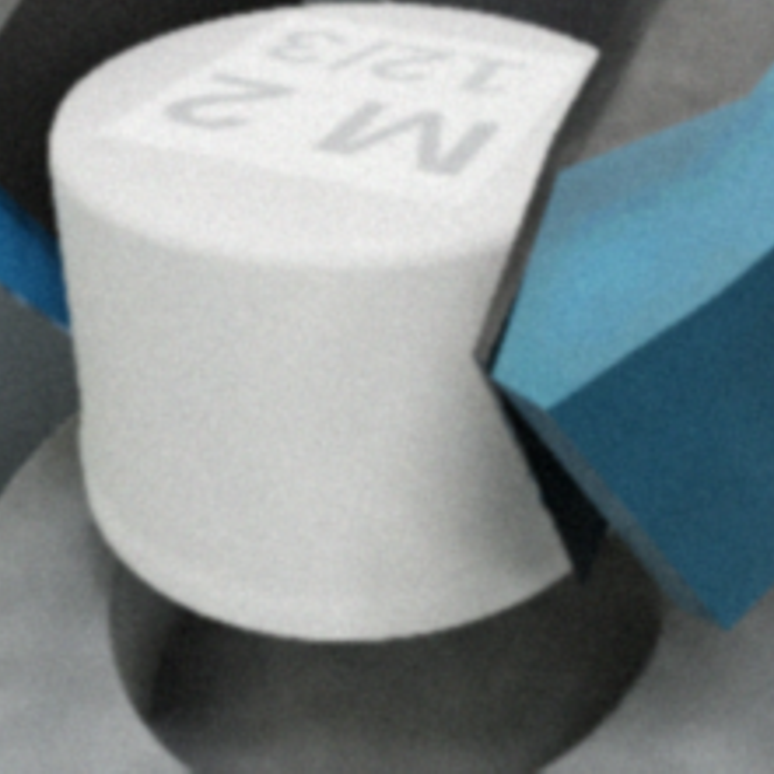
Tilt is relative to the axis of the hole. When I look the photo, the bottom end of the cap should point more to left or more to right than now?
right
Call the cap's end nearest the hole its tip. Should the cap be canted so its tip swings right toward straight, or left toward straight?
Right
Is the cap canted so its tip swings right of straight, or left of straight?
Left
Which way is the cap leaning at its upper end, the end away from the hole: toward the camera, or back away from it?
Back away from it
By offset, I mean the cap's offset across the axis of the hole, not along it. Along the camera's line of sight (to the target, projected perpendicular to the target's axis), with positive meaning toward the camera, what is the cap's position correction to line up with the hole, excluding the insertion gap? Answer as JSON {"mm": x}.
{"mm": 3.1}
